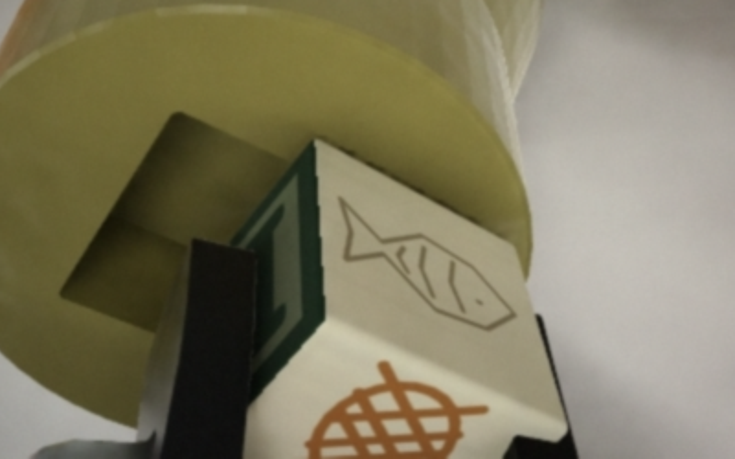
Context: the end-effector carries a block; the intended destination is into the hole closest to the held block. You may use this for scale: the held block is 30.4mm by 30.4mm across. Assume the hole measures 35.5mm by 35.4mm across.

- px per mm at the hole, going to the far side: 5.7
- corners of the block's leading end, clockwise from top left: (313, 132), (517, 244), (374, 396), (174, 306)
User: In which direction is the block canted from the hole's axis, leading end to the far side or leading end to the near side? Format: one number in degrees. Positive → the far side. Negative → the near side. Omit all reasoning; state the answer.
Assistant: 4
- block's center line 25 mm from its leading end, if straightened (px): (340, 442)
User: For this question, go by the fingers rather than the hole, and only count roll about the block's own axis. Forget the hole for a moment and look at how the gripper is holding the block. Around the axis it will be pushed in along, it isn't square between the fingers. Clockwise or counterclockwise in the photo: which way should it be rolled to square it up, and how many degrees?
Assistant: counterclockwise, 15 degrees
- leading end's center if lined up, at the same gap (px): (234, 297)
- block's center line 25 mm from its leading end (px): (358, 431)
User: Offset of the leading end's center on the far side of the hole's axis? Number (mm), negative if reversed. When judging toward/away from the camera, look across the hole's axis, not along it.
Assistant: -5
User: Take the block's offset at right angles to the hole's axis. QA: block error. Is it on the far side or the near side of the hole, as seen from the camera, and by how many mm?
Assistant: Near side, 5 mm
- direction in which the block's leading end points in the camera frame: [-0.12, -0.51, 0.85]
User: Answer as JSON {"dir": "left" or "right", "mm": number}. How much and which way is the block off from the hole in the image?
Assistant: {"dir": "right", "mm": 13}
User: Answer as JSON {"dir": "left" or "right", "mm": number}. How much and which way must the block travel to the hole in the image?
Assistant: {"dir": "left", "mm": 13}
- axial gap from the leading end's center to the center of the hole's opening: 7 mm
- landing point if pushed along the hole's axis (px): (347, 239)
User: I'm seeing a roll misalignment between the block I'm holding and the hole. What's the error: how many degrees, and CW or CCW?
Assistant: 5° CW
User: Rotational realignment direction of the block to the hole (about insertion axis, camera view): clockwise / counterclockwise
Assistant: counterclockwise
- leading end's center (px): (346, 275)
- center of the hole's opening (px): (240, 261)
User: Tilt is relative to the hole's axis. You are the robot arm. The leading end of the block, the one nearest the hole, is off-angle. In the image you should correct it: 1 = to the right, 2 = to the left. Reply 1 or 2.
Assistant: 1
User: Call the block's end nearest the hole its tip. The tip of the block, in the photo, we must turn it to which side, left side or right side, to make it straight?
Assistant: right
